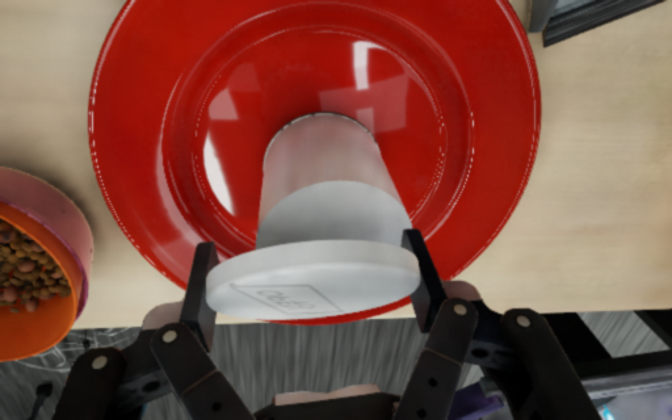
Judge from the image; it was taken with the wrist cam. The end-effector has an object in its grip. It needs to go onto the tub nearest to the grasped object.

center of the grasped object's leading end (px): (314, 276)
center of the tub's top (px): (335, 249)
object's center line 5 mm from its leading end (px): (315, 289)
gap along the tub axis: 29.1 mm
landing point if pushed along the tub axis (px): (310, 232)
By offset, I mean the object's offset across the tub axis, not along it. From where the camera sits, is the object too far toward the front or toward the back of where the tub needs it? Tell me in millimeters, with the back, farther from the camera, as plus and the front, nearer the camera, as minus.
-12.0 mm
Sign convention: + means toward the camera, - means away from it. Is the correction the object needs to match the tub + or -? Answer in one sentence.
The correction is -.
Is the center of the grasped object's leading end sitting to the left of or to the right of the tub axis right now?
left
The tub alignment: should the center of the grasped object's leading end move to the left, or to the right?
right
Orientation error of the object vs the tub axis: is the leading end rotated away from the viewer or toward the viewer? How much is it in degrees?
toward, 32°
